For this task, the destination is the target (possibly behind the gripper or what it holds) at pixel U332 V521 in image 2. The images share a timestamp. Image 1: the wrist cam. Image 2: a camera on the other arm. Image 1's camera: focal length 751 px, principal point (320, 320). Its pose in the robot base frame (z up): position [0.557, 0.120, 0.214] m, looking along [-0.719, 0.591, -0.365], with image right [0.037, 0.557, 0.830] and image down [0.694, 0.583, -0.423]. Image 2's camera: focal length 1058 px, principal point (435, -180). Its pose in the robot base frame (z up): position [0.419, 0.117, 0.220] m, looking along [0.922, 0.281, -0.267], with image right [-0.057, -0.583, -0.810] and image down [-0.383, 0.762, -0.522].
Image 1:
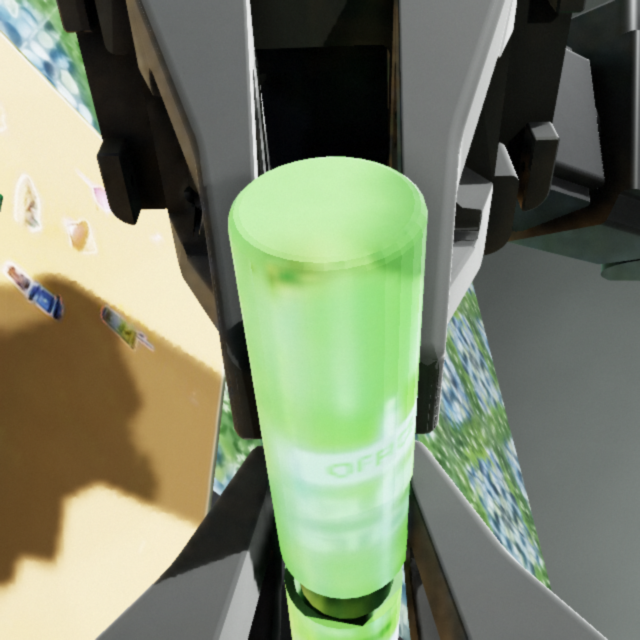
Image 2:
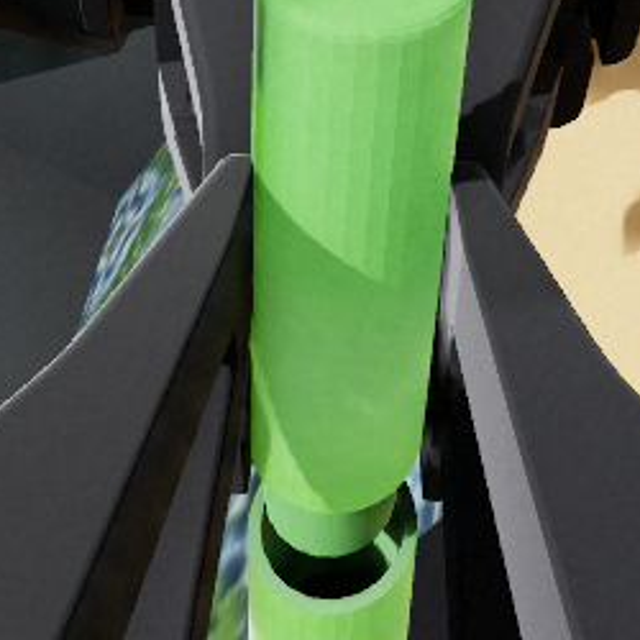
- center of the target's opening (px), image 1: (343, 571)
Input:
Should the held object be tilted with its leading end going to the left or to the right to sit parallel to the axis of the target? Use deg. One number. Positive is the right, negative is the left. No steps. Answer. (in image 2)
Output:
1
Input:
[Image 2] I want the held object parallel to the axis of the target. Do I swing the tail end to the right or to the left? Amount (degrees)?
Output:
1 degree left
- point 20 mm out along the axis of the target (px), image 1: (341, 498)
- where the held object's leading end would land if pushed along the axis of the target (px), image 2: (330, 505)
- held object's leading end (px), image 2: (330, 489)
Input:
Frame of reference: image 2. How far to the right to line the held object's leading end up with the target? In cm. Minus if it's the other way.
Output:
0.0
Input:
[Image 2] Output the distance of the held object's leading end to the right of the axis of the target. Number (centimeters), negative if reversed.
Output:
0.0
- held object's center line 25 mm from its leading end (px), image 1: (341, 478)
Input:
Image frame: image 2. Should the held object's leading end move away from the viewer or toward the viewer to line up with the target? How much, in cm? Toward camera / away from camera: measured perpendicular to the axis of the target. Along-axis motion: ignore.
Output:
0.2 cm toward
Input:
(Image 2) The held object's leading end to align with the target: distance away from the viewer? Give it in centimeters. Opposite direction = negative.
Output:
-0.2
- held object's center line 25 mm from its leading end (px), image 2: (341, 328)
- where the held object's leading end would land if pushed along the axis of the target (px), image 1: (346, 582)
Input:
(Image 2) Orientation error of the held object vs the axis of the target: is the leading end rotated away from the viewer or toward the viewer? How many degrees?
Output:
1 degree toward
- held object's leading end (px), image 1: (346, 573)
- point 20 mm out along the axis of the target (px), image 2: (338, 400)
